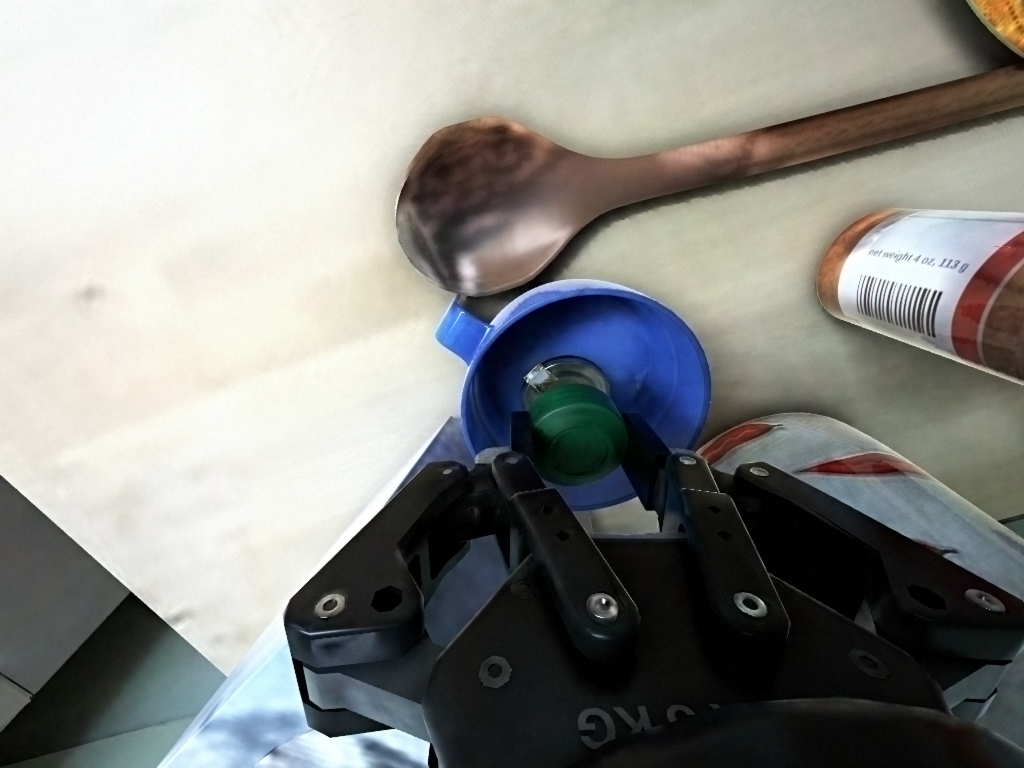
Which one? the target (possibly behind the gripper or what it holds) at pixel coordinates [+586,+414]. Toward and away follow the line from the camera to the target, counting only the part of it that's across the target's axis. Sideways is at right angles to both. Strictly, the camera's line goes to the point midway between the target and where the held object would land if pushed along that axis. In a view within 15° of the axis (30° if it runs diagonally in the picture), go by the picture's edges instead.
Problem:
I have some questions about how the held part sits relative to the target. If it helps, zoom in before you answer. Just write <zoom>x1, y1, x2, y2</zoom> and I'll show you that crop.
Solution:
<zoom>340, 180, 880, 720</zoom>
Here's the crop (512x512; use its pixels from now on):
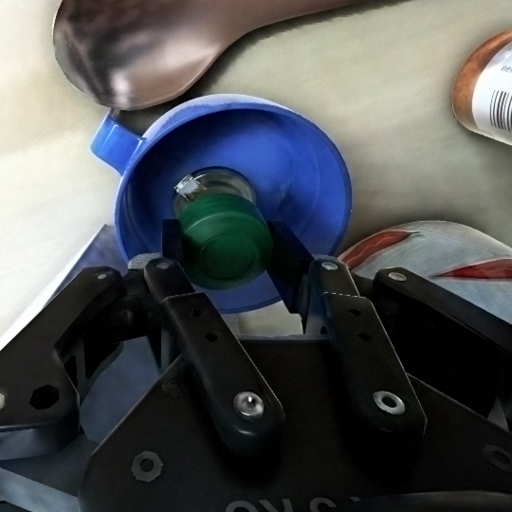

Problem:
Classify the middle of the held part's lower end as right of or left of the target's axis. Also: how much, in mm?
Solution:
left, 7.7 mm

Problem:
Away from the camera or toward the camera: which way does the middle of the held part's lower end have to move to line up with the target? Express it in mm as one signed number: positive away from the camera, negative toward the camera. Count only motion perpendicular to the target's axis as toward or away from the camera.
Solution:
-0.1
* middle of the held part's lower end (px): (218,231)
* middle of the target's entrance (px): (233,222)
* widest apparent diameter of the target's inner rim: 231 px
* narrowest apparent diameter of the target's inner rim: 197 px
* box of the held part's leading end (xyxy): [174, 192, 263, 266]
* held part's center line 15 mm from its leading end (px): (224,252)
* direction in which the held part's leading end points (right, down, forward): [-0.03, -0.49, 0.87]
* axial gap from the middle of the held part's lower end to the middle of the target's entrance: 2.8 mm
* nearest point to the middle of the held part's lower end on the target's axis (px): (235,225)
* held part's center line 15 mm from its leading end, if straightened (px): (225,250)
